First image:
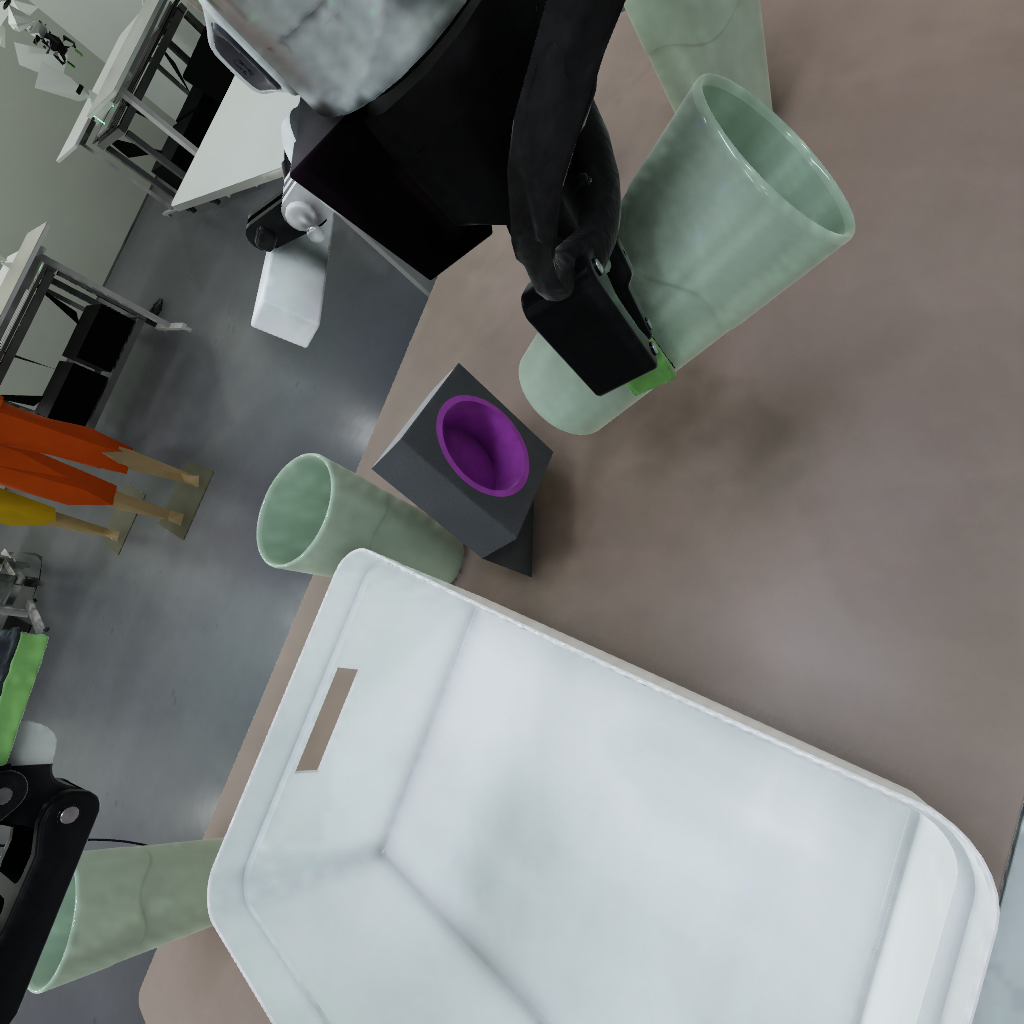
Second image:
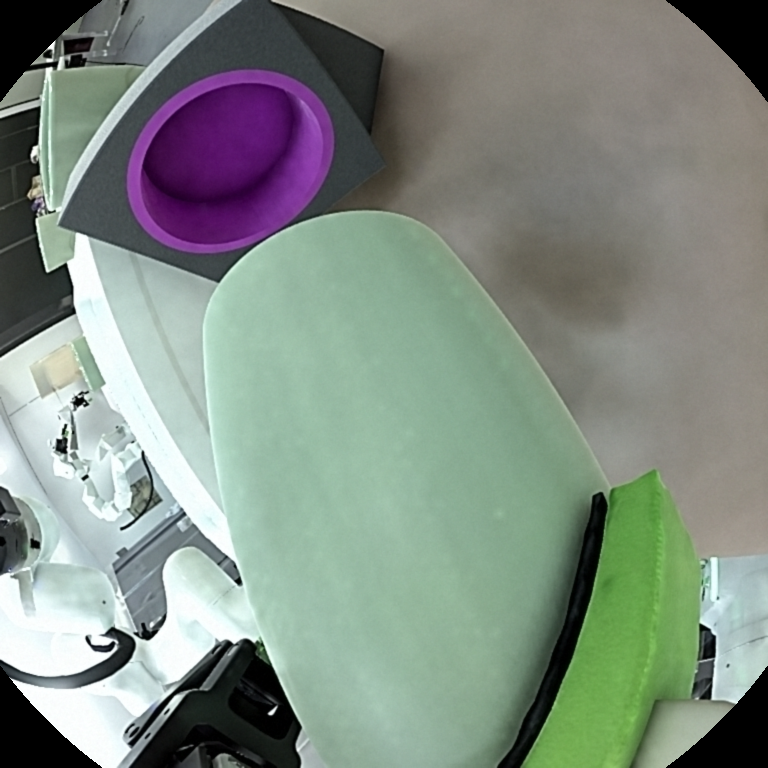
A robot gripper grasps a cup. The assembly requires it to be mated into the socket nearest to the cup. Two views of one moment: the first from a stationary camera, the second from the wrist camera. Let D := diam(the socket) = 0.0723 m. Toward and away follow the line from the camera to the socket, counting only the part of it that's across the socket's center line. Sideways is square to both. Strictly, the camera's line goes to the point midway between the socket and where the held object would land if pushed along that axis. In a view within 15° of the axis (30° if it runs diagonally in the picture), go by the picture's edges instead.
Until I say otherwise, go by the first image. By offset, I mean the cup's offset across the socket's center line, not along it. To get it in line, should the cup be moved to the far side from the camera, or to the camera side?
To the camera side, 4.6 mm.
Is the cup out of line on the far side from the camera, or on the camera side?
On the far side from the camera, 4.6 mm.
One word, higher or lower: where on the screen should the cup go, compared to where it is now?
higher
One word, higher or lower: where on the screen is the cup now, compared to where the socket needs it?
lower
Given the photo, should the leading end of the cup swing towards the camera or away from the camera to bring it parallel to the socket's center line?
towards
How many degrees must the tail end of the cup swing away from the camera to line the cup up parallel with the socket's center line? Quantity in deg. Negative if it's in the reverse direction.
7
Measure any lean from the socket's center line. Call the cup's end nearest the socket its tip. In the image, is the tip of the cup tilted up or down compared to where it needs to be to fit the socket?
down
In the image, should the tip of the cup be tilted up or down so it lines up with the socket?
up
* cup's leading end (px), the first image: (562, 391)
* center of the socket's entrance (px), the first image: (485, 444)
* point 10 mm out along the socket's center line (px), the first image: (493, 437)
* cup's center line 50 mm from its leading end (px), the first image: (612, 338)
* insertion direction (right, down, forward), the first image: [-0.62, 0.39, 0.68]
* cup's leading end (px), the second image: (332, 313)
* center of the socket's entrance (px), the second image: (235, 172)
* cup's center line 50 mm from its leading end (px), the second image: (410, 502)
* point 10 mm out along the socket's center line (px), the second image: (241, 184)
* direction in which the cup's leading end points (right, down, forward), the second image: [-0.38, -0.86, 0.34]
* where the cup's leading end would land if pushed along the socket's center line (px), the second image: (250, 172)
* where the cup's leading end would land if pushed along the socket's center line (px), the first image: (492, 446)
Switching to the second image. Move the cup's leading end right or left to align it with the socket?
left
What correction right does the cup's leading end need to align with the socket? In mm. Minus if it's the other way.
-5.0
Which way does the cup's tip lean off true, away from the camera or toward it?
Away
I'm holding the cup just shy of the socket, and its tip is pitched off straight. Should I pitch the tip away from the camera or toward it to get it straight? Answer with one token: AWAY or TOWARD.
TOWARD
